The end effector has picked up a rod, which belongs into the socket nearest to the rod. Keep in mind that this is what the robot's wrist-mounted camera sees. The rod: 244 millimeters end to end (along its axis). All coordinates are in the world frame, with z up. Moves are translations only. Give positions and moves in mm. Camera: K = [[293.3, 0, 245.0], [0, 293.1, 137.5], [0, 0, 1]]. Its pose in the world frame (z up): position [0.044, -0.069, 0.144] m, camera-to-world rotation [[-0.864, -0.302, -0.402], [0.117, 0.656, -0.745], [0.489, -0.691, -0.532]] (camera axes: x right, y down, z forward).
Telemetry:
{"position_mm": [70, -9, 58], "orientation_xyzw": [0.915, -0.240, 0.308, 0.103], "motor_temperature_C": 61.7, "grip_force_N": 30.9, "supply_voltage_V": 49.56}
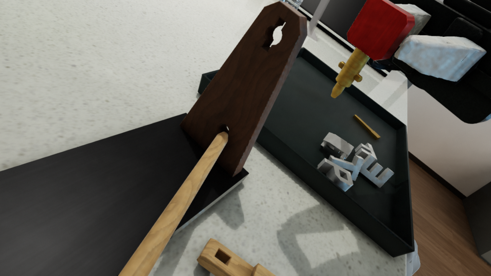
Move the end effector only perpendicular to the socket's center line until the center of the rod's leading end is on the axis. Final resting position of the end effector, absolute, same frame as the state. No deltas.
[73, -12, 57]
